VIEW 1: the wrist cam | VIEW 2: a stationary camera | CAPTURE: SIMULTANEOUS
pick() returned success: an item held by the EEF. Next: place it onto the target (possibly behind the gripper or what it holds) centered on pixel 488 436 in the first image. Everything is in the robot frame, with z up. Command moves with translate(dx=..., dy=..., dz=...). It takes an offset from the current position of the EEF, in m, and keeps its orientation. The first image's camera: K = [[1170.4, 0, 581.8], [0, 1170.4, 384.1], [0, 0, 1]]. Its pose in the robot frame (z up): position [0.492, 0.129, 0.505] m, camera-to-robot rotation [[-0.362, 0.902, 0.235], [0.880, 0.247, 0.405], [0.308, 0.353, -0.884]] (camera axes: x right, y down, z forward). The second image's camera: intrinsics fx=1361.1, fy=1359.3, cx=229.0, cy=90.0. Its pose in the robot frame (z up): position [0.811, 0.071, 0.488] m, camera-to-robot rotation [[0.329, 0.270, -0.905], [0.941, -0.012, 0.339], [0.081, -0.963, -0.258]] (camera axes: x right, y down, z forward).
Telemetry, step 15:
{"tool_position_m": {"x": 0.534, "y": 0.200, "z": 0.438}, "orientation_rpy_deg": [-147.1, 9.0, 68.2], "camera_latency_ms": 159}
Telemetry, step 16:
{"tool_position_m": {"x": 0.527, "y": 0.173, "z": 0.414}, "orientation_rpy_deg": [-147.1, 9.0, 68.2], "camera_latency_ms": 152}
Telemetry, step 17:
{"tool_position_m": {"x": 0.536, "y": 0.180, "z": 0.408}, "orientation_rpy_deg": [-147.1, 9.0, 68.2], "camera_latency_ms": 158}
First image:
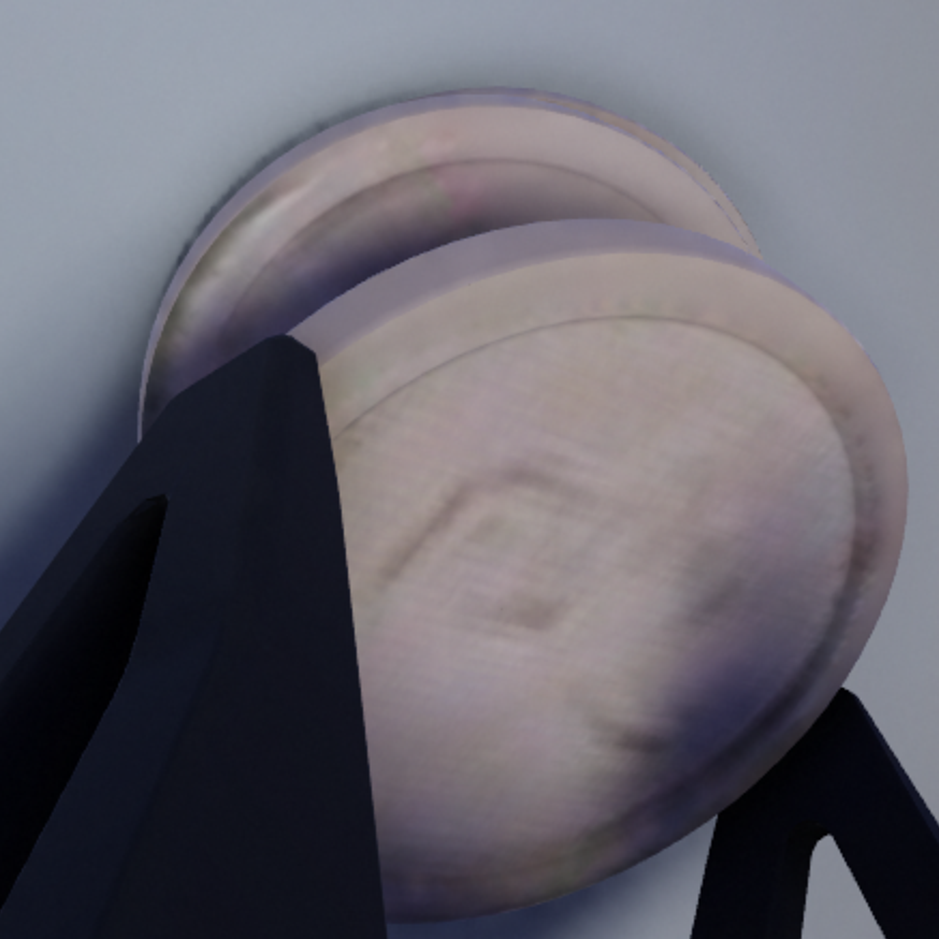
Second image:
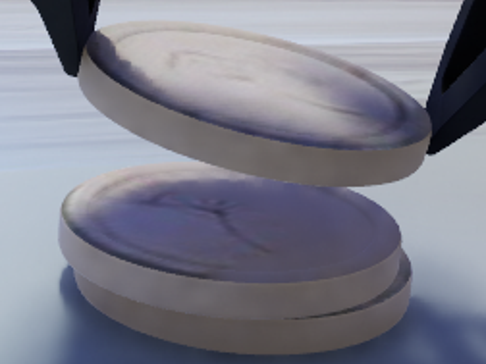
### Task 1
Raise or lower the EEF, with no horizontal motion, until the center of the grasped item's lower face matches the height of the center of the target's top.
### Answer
translate(dx=0.000, dy=0.000, dz=-0.025)
